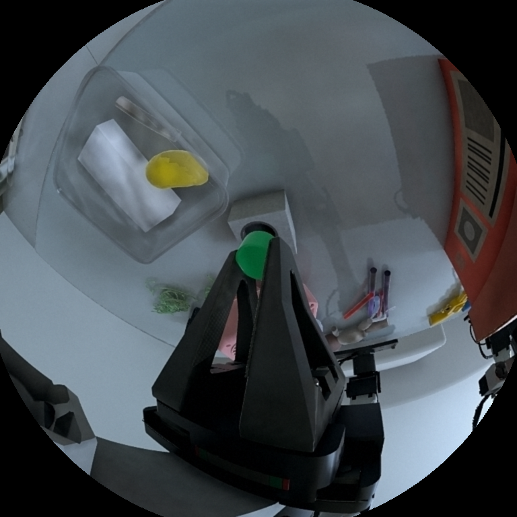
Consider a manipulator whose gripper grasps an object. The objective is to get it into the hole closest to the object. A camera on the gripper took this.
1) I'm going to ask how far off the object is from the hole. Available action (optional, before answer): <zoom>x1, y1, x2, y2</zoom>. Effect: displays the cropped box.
<zoom>210, 140, 380, 310</zoom>
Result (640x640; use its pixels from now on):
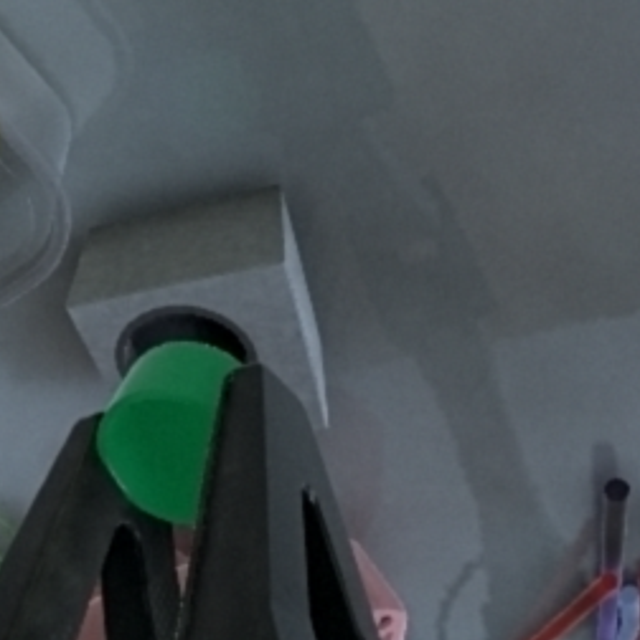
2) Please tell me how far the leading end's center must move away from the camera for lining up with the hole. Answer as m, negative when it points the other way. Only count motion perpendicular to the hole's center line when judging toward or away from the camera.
0.018
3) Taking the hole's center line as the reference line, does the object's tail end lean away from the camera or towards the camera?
towards
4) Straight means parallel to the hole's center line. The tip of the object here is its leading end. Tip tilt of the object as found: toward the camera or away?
As found, the tip is tilted 10° away from the camera.
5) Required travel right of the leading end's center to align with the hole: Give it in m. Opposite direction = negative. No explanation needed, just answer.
-0.002
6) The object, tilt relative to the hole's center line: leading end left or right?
right
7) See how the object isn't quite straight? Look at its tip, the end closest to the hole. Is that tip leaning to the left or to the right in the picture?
Right
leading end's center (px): (196, 408)
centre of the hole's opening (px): (186, 363)
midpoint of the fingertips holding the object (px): (185, 407)
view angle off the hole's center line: 43°
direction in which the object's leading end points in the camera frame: [0.26, -0.61, 0.75]
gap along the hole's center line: 0.028 m
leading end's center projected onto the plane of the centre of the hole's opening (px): (206, 288)
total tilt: 15°
